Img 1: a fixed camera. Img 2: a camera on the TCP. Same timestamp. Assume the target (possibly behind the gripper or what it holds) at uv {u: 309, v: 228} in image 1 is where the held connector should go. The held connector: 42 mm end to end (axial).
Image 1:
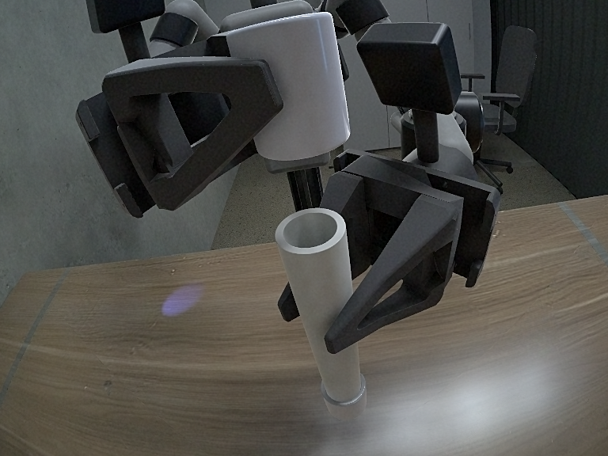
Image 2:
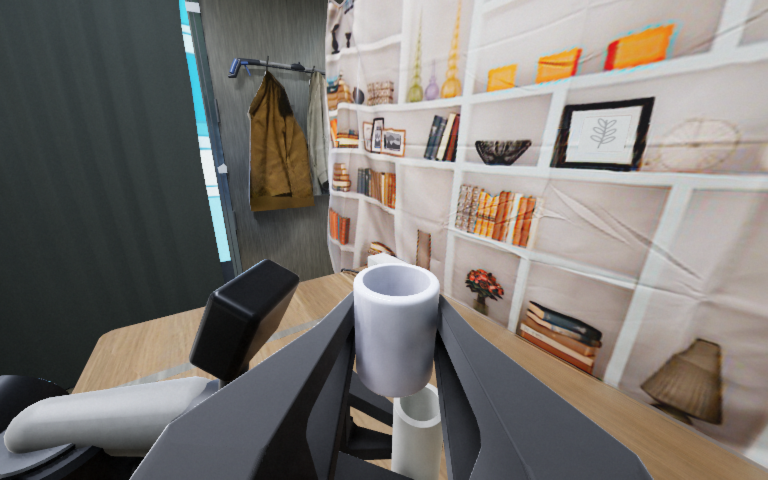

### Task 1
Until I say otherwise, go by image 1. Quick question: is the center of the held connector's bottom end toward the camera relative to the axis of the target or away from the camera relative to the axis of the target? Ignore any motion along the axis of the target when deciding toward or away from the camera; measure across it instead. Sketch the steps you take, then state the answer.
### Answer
Image 1: leading end at [303, 140], target at [309, 228]
Image 2: leading end at [394, 365], target at [419, 401]
Let g be the gap along the axis, d the offset away from image 1's camera, and s the offset to the right in image 1
s ≈ 4.0 mm
In image 1 it looks 30.9 mm out along the axis: 0.79 g + 0.62 d - 0.01 s = 30.9
In image 2 it looks 11.8 mm out along the axis: 0.66 g - 0.59 d + 0.47 s = 11.8
Solving: g = 27.9 mm, d = 14.4 mm
=> away
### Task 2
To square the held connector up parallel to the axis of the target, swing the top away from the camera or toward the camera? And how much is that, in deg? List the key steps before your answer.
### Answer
If it were straight, the held connector would be seen about 68° from end-on
It's seen about 69° from end-on
Its top leans 69 - 68 = 1° away from the camera, so its leading end points toward the camera
=> toward, 1 degree
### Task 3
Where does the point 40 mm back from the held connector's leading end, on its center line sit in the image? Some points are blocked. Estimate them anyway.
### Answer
[279, 27]
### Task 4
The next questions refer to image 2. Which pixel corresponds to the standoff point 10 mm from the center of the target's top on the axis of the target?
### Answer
[420, 385]
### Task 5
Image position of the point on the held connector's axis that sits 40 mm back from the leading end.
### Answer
[396, 283]
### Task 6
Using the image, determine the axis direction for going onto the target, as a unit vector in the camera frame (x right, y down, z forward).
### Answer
[-0.01, 0.95, 0.30]
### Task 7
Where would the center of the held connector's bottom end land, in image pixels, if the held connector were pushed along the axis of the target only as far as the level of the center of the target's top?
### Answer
[392, 413]
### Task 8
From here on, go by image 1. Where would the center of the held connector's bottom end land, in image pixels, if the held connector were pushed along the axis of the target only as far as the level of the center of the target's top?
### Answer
[315, 204]
